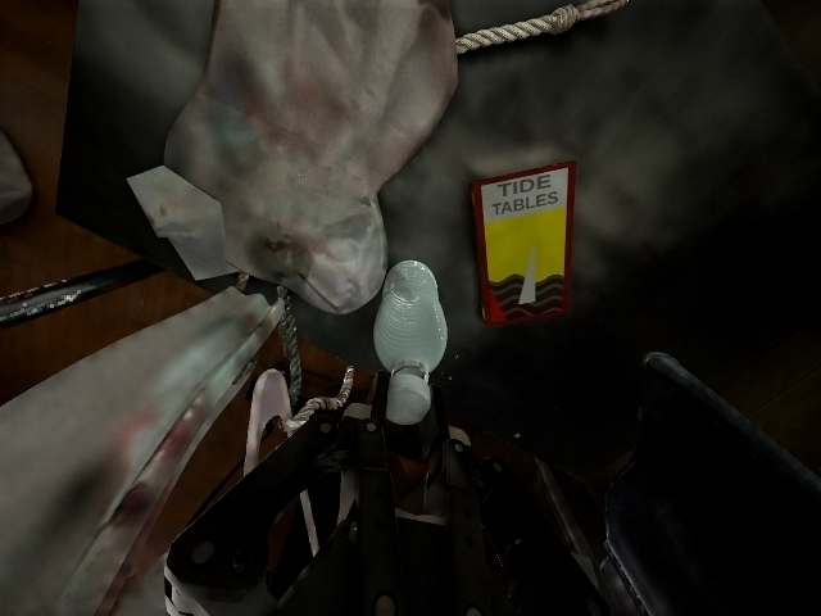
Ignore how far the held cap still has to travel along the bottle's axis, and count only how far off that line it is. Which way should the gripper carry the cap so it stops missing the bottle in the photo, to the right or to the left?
It should carry it to the right.
